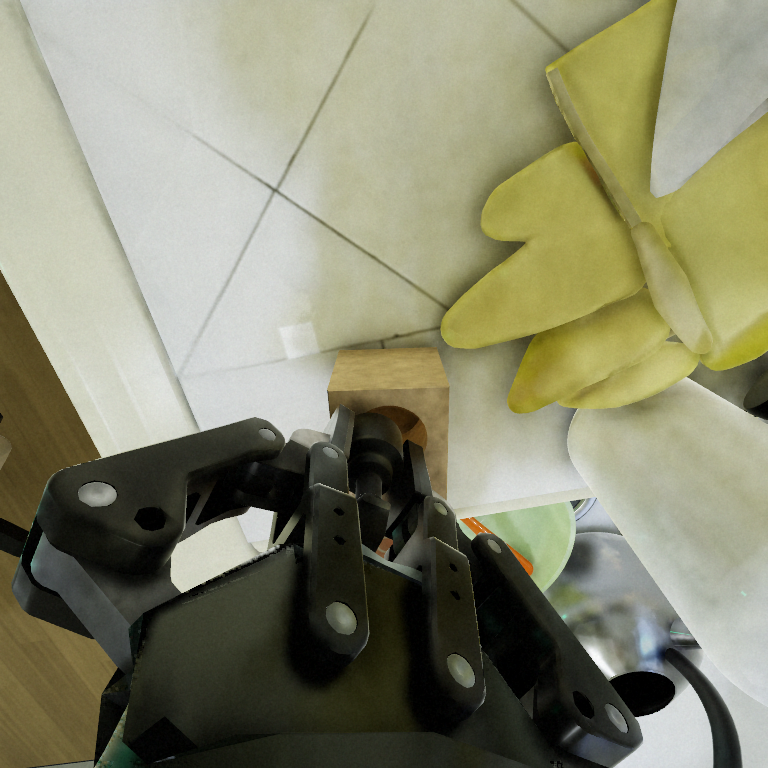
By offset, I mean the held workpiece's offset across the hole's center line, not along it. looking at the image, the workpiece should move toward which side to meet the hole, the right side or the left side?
the right side
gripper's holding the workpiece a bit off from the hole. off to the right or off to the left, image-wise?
to the left
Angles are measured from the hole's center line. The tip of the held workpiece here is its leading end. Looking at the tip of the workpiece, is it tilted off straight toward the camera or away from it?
Away
